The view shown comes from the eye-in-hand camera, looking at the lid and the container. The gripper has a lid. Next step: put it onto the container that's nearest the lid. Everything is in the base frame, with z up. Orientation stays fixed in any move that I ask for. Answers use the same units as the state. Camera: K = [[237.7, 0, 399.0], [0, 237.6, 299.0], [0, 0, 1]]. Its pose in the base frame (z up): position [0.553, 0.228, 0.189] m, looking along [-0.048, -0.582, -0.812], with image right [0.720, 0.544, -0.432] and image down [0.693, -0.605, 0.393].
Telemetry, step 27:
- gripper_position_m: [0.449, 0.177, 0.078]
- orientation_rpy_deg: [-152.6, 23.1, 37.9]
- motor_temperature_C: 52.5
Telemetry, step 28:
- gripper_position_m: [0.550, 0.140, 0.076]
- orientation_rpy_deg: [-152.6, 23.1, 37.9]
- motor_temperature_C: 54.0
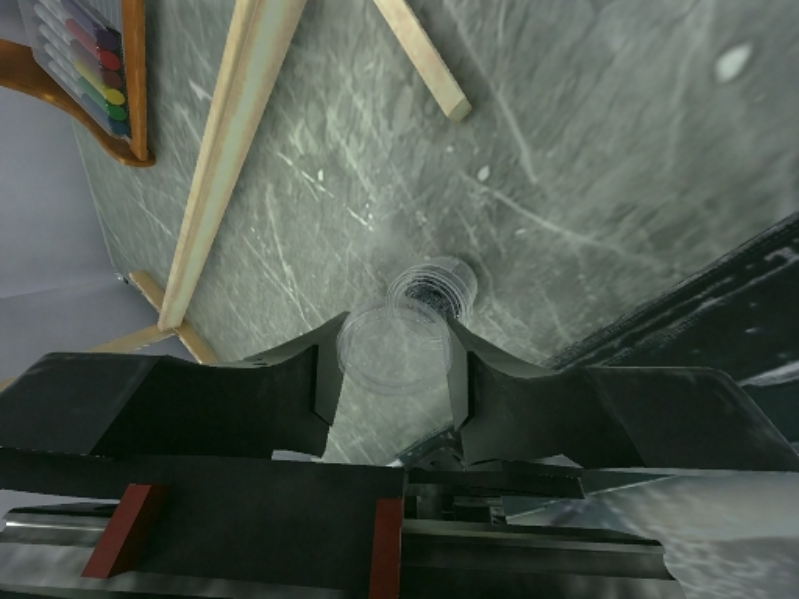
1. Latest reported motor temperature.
54.0 C

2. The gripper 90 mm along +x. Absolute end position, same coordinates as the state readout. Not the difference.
[0.640, 0.140, 0.076]

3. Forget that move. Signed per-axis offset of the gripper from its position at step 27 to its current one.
[0.101, -0.037, -0.002]
